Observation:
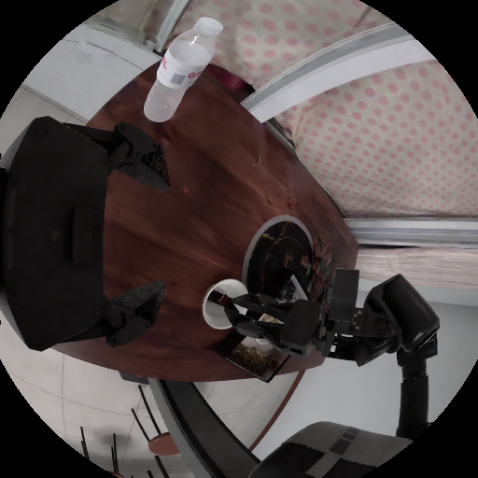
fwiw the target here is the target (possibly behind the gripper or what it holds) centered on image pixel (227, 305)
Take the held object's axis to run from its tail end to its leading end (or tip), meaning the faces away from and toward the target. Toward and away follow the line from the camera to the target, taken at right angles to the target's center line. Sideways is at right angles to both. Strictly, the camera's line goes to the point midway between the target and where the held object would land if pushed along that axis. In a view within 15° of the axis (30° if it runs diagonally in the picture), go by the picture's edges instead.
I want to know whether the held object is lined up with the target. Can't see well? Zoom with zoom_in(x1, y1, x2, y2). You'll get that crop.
zoom_in(160, 260, 260, 360)
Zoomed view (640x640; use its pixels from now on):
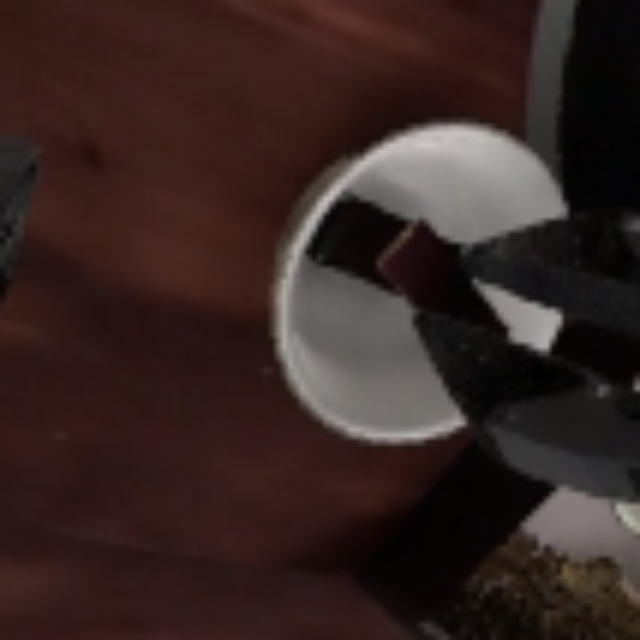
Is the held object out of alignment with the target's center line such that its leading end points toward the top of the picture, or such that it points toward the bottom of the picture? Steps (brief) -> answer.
Leading end at x=444, y=298
10 mm back along its center line: x=464, y=300
If it were straight, that would be at x=461, y=309
The difference has a component of 8.8 px toward the top of the picture
At about 3.23 px/mm, that's 8.8 / 3.23 = 2.7 mm
Its tail end leans asin(2.7 / 10) = 16° that way, so its leading end points toward the bottom of the picture
So: Down
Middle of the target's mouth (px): x=434, y=290
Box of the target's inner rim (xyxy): [288, 136, 561, 431]
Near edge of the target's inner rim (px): x=317, y=217
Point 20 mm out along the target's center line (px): x=469, y=310
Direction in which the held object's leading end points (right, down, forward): [-0.65, 0.22, 0.73]
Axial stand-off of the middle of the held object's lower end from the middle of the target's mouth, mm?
Unclear from this far: roughly 0 to 22 mm. A closer look would help.
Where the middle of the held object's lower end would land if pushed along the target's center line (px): x=430, y=290
